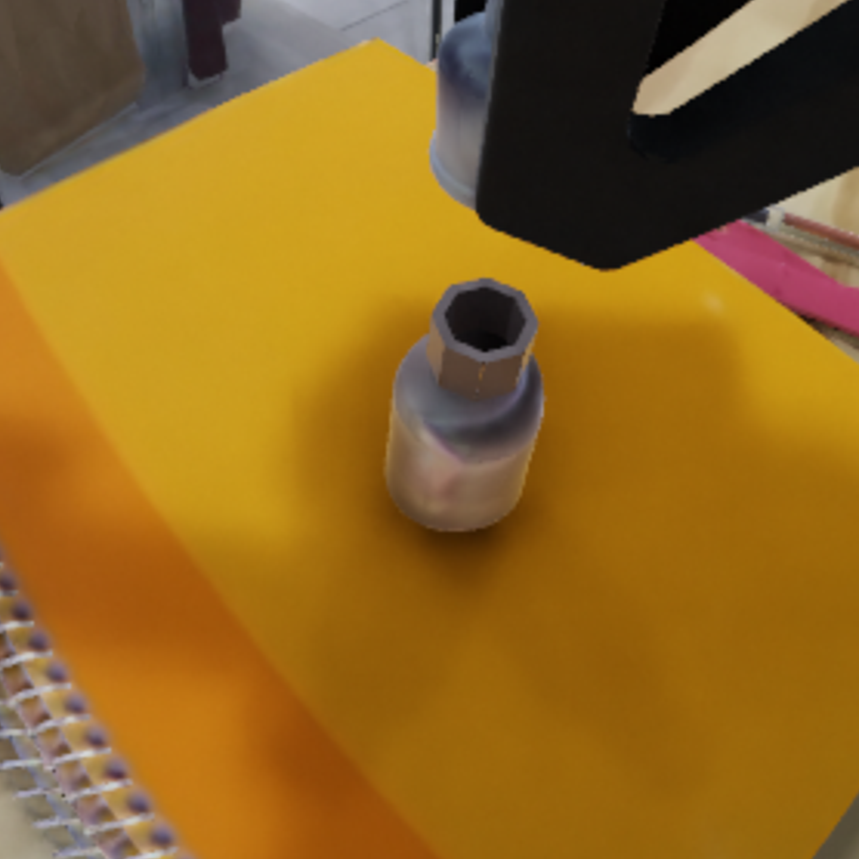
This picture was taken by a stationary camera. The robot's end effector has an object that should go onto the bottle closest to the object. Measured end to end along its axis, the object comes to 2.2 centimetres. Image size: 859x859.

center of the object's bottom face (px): (516, 161)
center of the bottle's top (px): (485, 318)
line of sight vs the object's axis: 50°
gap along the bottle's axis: 24 mm
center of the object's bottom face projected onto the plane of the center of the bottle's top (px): (488, 315)

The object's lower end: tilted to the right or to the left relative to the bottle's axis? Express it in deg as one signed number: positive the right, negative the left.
3

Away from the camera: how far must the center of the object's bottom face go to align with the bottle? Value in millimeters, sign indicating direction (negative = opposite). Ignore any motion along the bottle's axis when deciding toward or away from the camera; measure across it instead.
0
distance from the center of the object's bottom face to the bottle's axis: 1 mm
